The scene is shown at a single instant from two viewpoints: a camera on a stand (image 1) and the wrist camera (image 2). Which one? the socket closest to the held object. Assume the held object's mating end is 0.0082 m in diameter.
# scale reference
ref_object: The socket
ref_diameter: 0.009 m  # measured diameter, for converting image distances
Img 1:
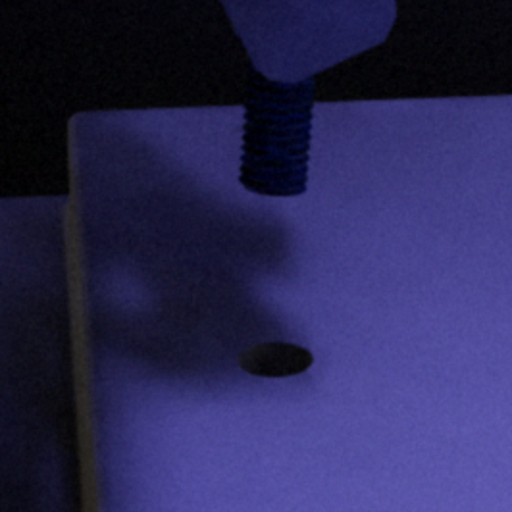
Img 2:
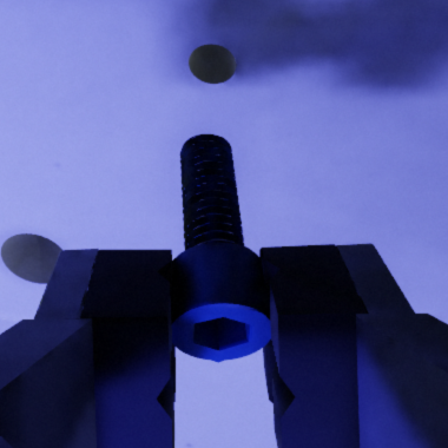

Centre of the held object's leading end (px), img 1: (272, 186)
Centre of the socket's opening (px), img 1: (275, 358)
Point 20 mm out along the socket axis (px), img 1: (272, 208)
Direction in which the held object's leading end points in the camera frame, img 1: [-0.09, 0.94, 0.32]
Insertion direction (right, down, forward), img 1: [0.01, 0.89, 0.46]
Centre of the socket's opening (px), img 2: (212, 64)
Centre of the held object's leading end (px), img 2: (205, 149)
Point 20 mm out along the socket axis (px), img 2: (203, 137)
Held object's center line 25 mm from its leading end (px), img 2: (217, 308)
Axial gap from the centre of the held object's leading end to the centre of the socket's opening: 22.6 mm
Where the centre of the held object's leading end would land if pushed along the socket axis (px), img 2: (215, 64)
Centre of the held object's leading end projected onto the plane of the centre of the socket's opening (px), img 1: (274, 356)
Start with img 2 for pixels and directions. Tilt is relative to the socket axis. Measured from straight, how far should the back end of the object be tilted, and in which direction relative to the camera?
5°, toward the camera
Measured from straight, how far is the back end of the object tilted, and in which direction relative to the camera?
5°, away from the camera
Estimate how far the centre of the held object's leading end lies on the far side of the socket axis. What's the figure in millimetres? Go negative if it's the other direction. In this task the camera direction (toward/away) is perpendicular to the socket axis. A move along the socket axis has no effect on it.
0.0
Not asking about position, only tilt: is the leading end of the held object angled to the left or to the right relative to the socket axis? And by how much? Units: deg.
Left, 9°
